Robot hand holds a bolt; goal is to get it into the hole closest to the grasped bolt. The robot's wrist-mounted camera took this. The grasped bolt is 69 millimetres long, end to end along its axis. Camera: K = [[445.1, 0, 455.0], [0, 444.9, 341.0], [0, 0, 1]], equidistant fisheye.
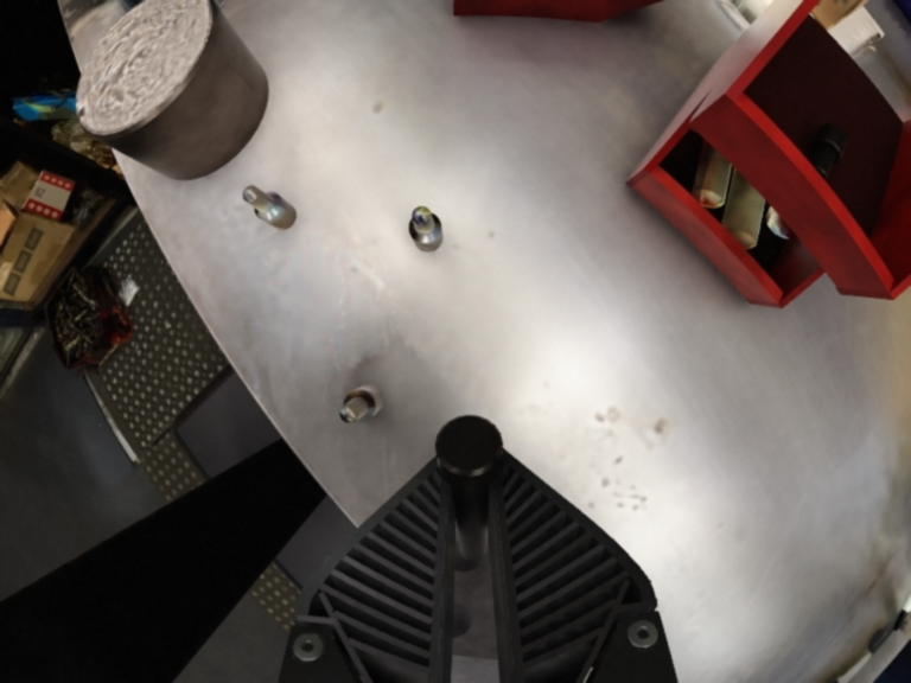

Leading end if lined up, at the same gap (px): (462, 548)

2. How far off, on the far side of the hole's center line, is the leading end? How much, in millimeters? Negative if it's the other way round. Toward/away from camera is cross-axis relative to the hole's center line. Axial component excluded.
-0.2

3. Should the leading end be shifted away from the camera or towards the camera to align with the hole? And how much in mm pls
Away, 0.2 mm
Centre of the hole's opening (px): (462, 556)
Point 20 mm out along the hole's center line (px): (464, 511)
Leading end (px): (473, 549)
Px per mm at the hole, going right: 3.2
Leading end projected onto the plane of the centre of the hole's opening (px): (473, 556)

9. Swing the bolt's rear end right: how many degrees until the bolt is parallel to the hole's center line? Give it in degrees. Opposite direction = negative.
2

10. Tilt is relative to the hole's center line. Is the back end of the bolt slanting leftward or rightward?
It slants leftward.
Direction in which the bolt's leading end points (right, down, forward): [0.05, 0.68, 0.73]
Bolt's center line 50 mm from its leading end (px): (470, 486)
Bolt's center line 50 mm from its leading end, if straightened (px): (480, 415)

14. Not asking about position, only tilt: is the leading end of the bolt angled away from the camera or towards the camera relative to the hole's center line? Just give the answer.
Away
